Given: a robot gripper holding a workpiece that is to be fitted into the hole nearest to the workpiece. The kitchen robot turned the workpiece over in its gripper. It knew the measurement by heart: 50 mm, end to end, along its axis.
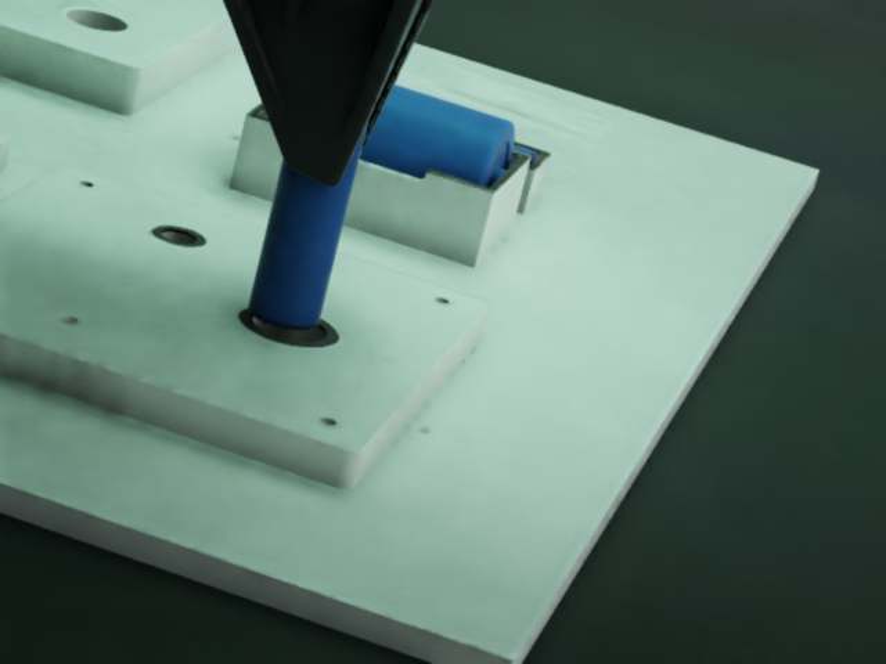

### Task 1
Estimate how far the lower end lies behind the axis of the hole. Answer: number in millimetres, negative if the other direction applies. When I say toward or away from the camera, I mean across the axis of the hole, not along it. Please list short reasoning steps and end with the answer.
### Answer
Lower end at (283, 316), hole at (289, 326)
Gap along the axis ≈ 1.7 mm
Pushed straight in, it lands at (281, 323)
Its miss has a component of 0.8 px away from the viewer
Scale that way ≈ 1.62 px/mm
Offset = 0.8 / 1.62 = 0.5 mm
Final answer: 0.5
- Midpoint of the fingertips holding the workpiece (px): (317, 164)
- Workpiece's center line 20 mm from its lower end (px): (303, 232)
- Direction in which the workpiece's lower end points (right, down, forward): [-0.24, 0.91, 0.35]
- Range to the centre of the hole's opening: 68.6 cm
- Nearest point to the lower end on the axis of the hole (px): (291, 319)
